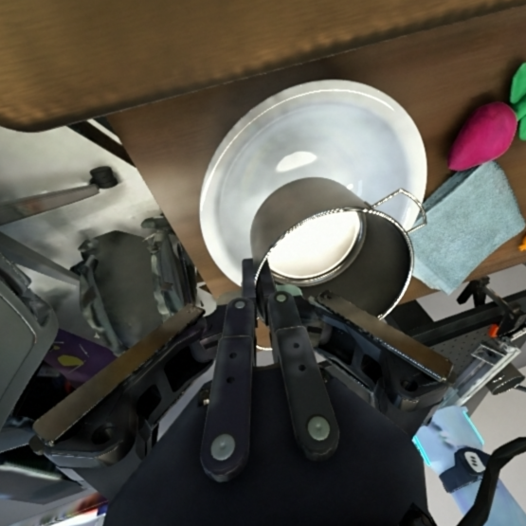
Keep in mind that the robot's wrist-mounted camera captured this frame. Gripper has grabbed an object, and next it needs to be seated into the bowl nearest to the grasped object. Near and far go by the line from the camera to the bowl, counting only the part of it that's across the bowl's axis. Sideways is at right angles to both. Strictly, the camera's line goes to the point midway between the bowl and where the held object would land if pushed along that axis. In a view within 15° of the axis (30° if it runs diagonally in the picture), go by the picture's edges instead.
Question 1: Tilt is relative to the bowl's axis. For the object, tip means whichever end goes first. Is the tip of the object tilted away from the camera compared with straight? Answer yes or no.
yes
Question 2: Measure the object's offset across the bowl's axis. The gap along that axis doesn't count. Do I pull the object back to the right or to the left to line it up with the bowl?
right
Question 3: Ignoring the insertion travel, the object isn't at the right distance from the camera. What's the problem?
It's too close to the camera.
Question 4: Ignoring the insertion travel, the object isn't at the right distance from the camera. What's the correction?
Move it farther from the camera.
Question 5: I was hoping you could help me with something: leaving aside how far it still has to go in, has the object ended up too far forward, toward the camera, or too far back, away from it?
forward
